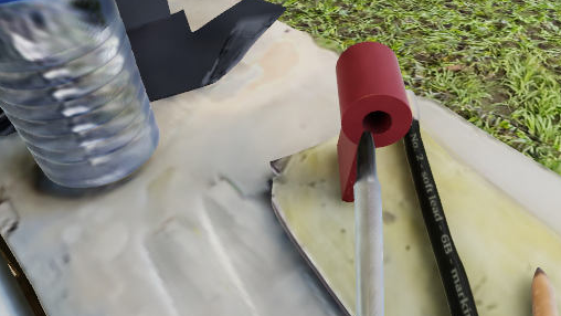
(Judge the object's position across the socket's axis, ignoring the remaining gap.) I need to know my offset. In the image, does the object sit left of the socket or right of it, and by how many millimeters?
Left of it, 5 mm
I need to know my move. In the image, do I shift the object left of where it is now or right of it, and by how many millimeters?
Right of it, 5 mm
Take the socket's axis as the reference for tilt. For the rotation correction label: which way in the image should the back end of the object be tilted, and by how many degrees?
Right, 8°
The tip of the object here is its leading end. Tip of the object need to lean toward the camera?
No
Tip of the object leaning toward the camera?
Yes
